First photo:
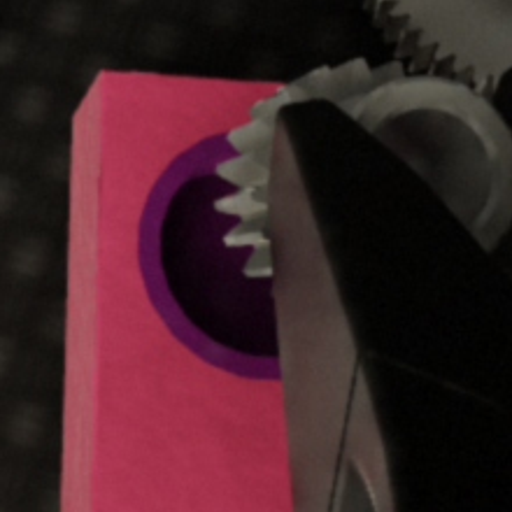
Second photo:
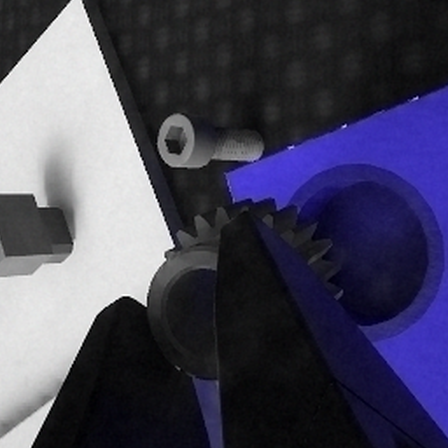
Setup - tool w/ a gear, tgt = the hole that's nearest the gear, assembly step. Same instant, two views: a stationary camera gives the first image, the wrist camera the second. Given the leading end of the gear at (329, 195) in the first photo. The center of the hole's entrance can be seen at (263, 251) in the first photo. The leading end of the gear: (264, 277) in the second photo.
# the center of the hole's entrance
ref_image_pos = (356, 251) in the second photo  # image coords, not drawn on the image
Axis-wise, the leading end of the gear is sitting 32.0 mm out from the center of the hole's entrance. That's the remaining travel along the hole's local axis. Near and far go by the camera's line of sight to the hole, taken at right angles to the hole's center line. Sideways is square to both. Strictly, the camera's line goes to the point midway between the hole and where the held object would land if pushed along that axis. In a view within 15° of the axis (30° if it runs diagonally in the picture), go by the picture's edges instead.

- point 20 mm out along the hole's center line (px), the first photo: (323, 218)
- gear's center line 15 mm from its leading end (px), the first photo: (400, 179)
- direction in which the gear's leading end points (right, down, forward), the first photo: [-0.09, 0.14, 0.99]
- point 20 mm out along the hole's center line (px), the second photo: (316, 260)
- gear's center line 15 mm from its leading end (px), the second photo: (222, 302)
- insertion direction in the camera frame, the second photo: [0.40, 0.13, 0.91]
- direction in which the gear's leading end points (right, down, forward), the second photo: [0.34, 0.03, 0.94]
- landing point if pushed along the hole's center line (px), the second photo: (337, 260)
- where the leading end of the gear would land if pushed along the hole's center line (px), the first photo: (232, 252)
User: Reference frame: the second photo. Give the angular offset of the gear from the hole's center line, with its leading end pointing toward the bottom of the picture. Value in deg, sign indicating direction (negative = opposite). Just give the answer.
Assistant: -7
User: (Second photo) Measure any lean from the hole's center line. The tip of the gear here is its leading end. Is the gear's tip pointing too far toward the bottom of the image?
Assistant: No
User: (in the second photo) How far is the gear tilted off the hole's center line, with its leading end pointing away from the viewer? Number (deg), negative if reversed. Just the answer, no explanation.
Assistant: 2
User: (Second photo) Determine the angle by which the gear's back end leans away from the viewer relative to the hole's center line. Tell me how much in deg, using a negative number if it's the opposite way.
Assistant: -2
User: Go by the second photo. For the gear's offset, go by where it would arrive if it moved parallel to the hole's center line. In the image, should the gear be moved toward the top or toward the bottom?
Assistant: Top
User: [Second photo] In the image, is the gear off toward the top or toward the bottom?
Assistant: Bottom
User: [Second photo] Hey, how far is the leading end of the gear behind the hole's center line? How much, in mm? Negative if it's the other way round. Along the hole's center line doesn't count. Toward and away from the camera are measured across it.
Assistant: 4
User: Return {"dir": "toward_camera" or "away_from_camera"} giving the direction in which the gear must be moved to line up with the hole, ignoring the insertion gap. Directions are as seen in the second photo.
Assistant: {"dir": "toward_camera"}
